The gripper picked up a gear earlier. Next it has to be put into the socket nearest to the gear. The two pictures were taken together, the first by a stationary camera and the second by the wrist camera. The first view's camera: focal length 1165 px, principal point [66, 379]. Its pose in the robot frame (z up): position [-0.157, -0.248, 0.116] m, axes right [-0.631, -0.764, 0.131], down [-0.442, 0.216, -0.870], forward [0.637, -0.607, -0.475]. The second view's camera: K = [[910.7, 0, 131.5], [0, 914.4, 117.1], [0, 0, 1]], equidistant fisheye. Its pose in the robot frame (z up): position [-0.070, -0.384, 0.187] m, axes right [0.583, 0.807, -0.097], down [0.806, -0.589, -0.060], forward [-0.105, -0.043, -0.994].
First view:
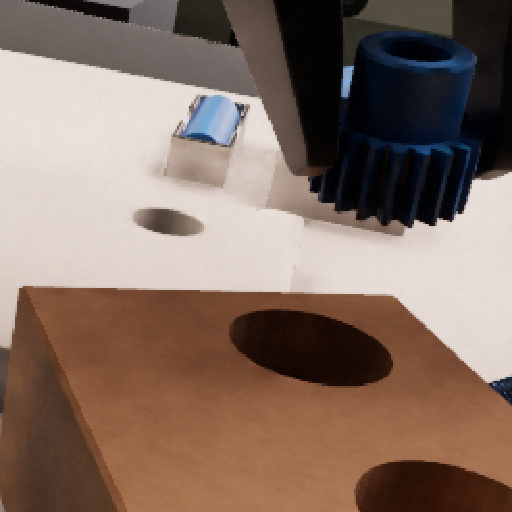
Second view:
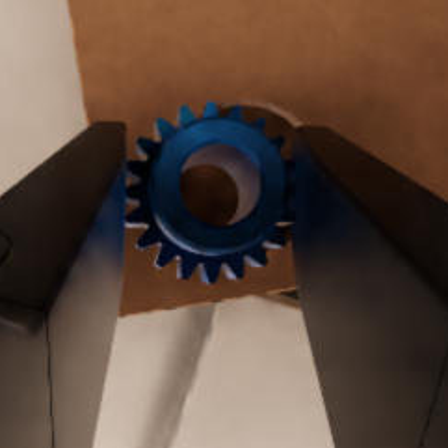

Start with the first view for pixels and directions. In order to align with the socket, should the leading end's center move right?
No
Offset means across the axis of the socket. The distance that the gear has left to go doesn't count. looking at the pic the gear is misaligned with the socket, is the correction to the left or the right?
to the left
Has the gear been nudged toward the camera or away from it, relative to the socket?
Away from it
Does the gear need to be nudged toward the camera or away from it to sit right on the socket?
Toward it
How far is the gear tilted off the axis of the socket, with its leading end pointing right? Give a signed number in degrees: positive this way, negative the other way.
3
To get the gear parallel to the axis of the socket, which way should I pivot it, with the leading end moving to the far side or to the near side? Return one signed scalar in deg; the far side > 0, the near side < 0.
-8
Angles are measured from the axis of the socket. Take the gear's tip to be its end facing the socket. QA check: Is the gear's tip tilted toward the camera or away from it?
The tip is tilted 8° away from the camera.
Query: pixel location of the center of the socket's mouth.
[310, 345]
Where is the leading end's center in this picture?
[386, 191]
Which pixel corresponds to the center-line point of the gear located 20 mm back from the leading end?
[416, 52]
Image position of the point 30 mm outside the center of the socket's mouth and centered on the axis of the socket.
[361, 151]
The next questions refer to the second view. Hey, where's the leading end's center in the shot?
[205, 198]
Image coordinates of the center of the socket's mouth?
[246, 176]
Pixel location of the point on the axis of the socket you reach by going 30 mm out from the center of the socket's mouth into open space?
[252, 178]
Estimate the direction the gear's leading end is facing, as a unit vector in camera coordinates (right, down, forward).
[0.00, 0.16, 0.99]
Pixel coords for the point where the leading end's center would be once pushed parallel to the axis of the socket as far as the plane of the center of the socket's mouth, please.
[207, 193]
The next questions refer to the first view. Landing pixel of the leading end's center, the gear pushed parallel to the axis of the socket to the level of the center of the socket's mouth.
[345, 341]
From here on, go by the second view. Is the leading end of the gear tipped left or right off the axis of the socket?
Left
